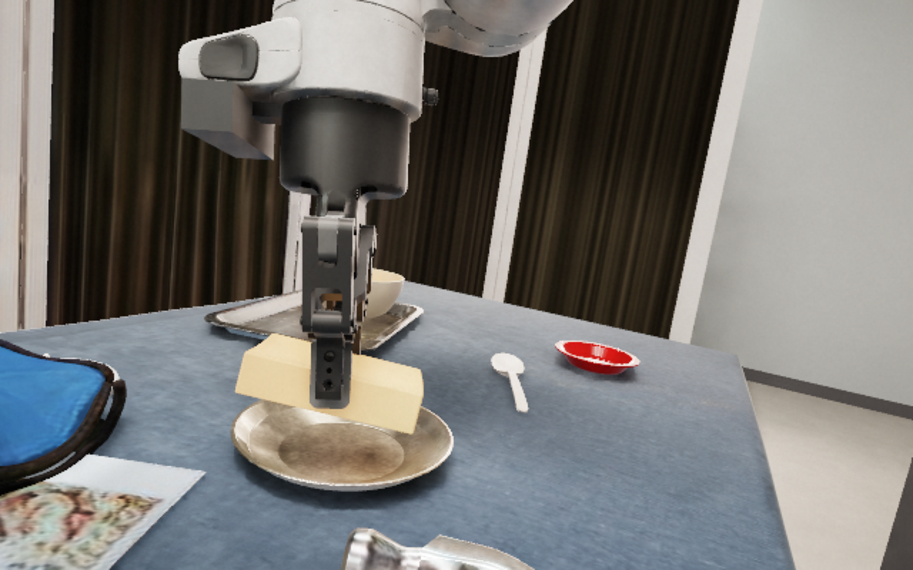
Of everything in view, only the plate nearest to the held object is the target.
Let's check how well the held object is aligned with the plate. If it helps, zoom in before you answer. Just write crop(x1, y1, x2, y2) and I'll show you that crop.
crop(10, 70, 510, 570)
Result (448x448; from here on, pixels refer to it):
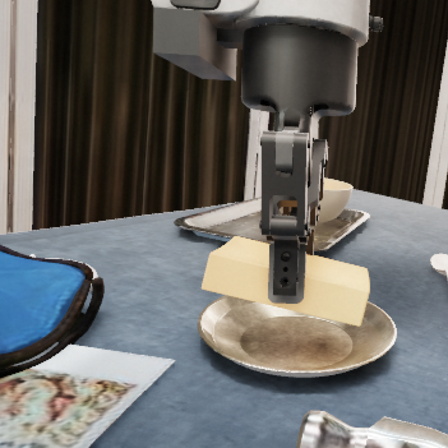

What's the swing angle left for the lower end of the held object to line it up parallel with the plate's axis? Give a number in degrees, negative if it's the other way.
-8.0

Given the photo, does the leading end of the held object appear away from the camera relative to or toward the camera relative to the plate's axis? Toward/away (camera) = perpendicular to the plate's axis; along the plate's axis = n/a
Toward

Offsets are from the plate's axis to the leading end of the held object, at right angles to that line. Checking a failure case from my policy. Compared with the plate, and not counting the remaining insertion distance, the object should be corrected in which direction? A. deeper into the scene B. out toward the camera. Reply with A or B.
A

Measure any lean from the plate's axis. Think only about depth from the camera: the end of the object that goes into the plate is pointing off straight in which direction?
Toward the camera

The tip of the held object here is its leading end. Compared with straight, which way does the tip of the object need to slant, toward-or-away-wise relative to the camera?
Away from the camera
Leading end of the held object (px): (289,293)
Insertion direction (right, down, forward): [-0.14, 0.98, 0.15]
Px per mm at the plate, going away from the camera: 0.6

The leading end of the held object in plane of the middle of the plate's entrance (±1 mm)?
No
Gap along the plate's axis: 22 mm
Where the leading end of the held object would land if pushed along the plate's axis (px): (285,323)
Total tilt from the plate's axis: 9.6°
